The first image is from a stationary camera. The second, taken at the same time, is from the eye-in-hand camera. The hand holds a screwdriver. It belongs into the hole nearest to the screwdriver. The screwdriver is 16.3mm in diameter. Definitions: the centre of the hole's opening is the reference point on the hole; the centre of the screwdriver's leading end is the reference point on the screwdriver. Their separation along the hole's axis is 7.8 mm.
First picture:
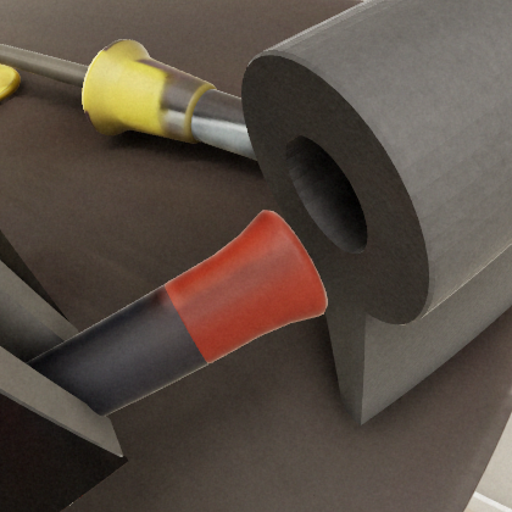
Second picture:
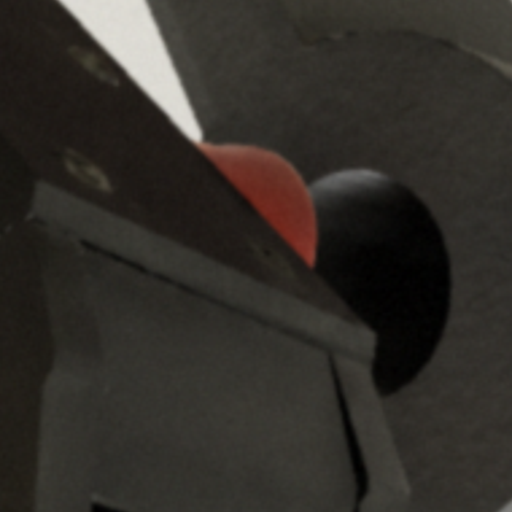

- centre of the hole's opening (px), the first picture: [324, 195]
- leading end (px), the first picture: [297, 259]
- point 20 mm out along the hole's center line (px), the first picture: [202, 269]
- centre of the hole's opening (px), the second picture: [350, 284]
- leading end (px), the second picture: [238, 247]
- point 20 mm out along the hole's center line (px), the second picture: [186, 243]
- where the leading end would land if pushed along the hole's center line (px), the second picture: [298, 262]
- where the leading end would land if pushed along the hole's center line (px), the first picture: [342, 230]
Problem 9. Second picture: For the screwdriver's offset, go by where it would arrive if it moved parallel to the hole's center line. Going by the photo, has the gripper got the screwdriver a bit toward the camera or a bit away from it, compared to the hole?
A bit away from the camera, 5.5 mm.
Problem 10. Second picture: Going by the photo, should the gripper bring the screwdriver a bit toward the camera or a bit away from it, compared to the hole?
A bit toward the camera, 5.5 mm.
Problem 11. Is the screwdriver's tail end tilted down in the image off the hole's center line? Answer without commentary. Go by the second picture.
no
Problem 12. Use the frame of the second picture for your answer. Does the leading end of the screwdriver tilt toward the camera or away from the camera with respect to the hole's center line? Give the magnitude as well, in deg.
0°
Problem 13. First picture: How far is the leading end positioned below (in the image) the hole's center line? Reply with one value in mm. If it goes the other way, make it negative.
+5.4
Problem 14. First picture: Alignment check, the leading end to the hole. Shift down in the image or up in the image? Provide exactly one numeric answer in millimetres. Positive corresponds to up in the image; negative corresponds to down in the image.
+5.4
